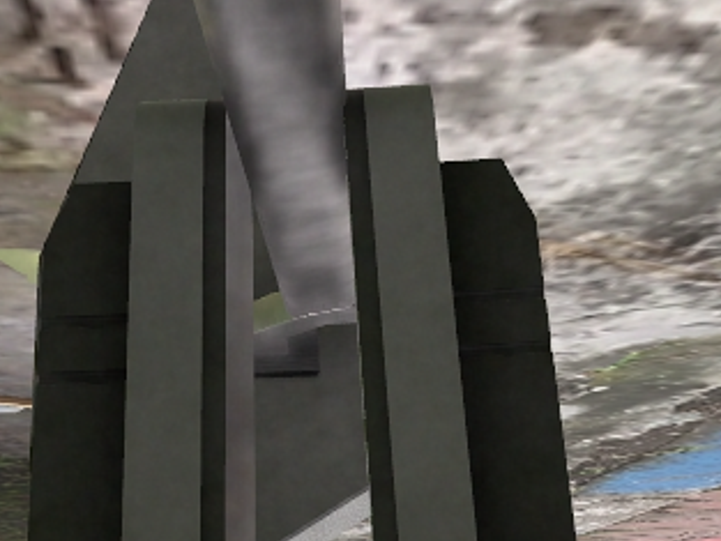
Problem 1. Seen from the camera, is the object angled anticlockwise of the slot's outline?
Yes
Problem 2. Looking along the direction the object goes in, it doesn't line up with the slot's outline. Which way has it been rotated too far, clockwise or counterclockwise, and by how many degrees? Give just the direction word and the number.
counterclockwise 9
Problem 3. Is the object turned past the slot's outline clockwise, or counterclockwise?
counterclockwise
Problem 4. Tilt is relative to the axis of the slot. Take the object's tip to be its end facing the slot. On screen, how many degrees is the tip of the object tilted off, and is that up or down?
2°, up
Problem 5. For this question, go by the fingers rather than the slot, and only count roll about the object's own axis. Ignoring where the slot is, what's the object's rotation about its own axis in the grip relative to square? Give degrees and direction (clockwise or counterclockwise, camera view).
8° counterclockwise
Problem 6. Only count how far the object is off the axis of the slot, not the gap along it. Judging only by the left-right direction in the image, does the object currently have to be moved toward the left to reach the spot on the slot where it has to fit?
Yes
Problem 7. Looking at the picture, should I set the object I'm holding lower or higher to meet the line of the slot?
lower
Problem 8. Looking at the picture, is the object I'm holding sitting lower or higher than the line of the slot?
higher
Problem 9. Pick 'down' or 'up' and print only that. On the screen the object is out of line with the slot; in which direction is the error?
up
